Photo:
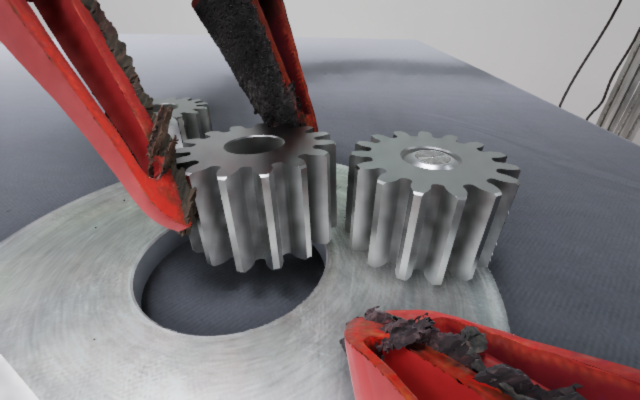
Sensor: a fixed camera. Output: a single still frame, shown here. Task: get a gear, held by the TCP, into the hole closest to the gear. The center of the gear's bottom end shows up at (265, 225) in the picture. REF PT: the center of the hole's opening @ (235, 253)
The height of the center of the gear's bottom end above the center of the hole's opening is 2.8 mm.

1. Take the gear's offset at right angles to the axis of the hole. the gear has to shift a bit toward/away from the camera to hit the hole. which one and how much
toward, 7.4 mm
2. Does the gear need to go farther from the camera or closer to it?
Closer to the camera, by 7.4 mm.
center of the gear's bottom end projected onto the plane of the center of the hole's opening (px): (266, 233)
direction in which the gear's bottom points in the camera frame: [0.04, 0.88, 0.48]
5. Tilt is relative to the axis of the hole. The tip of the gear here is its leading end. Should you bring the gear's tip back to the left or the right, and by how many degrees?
The left, 2°
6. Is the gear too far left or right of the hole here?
right
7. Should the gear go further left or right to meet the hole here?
left
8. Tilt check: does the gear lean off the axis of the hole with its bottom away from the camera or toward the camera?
toward
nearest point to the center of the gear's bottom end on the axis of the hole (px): (233, 245)
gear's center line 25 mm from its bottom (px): (254, 144)
